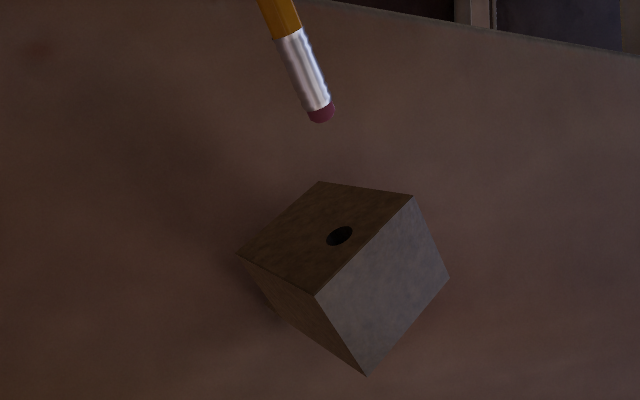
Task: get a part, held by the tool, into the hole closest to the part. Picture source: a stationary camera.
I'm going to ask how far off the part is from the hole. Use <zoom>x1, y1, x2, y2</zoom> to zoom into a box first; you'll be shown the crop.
<zoom>200, 0, 570, 370</zoom>
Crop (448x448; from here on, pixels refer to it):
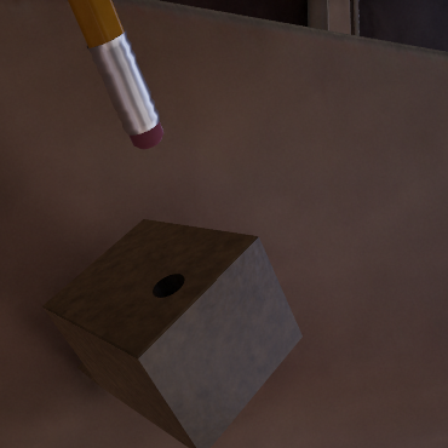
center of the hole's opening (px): [168, 285]
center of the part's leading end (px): [150, 143]
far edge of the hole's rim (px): [164, 277]
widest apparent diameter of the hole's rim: 35 px
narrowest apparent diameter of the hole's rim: 18 px
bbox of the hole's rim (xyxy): [152, 273, 184, 297]
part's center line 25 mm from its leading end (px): [99, 22]
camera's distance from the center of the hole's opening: 12.2 cm
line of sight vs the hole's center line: 58.7°
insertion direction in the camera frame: [0.44, 0.78, 0.44]
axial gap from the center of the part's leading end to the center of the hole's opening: 33 mm
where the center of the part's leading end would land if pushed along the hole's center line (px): [212, 265]
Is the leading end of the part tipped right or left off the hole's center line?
left
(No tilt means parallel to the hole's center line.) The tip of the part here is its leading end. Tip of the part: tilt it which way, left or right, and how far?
3.4° to the right
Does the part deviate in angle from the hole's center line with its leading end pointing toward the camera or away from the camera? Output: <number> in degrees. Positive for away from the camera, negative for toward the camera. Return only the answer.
+5.8
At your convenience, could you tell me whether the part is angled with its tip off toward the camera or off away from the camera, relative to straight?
Away
